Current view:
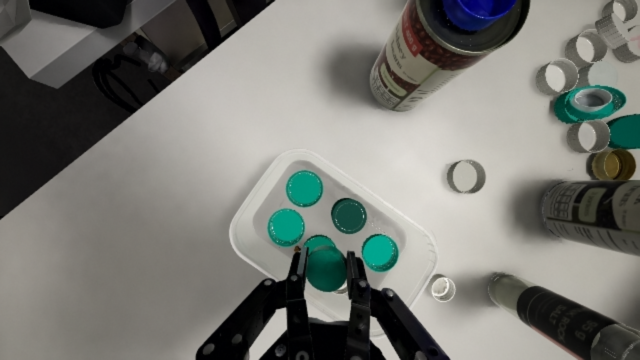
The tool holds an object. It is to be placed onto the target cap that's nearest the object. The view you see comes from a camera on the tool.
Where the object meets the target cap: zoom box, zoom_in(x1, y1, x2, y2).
zoom_in(270, 220, 370, 320)
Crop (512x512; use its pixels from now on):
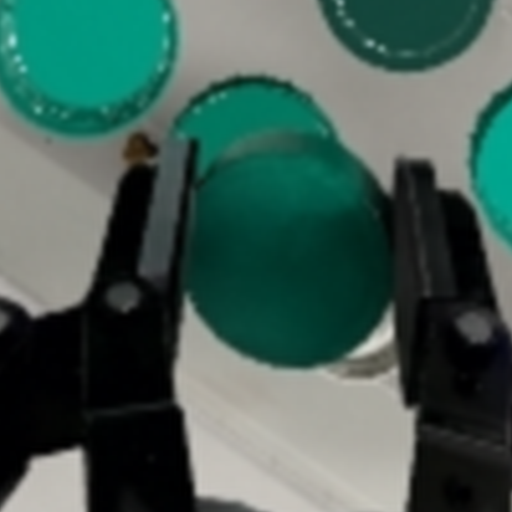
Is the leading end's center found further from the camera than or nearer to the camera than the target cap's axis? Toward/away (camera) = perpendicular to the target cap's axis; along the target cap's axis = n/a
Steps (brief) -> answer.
Leading end at [292, 235], target cap at [252, 177]
Gap along the axis ≈ 22.3 mm
Pushed straight on, it lands at [285, 191]
Its miss has a component of 18.3 px further from the camera
Scale that way ≈ 4.64 px/mm
Offset = 18.3 / 4.64 = 3.9 mm
Final answer: further
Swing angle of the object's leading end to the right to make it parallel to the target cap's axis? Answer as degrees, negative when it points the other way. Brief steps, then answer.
Leading end at [292, 235]
10 mm back along its center line: [283, 260]
If it were straight, that would be at [296, 259]
The difference has a component of 13.2 px to the left
At about 5.44 px/mm, that's 13.2 / 5.44 = 2.4 mm
Its tail end leans asin(2.4 / 10) = 14° that way, so its leading end points to the right
Final answer: -14
